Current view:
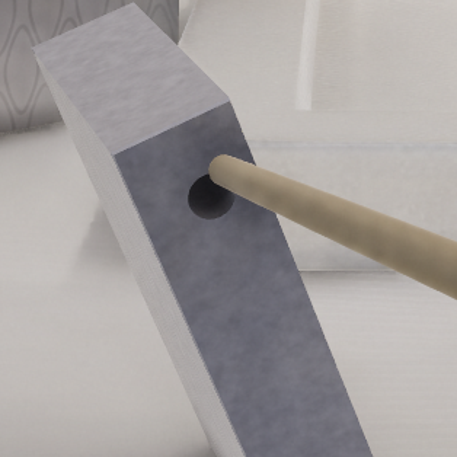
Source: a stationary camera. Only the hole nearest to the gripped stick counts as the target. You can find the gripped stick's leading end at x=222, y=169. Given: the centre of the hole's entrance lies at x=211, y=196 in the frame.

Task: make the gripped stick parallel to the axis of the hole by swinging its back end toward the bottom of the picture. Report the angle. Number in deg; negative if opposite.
10
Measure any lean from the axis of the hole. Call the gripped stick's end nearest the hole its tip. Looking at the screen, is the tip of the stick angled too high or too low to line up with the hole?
Too low
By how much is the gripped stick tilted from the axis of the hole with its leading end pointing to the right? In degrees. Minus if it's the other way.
-3
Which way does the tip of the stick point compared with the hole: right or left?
Left
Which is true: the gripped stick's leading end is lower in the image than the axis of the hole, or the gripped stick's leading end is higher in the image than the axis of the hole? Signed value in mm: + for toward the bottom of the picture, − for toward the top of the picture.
-4.4
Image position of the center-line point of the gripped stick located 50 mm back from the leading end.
x=394, y=243
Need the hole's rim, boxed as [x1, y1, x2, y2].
[188, 173, 235, 219]
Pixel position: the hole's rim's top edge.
x=210, y=173
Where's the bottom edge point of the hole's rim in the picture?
x=213, y=219
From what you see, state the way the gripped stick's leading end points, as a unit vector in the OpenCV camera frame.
[-0.45, -0.14, 0.88]
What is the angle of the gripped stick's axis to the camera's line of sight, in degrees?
21°
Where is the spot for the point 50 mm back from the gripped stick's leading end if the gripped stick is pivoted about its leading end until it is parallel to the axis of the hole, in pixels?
x=372, y=337
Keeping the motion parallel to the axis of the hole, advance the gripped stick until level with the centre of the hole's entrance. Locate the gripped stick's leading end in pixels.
x=215, y=161
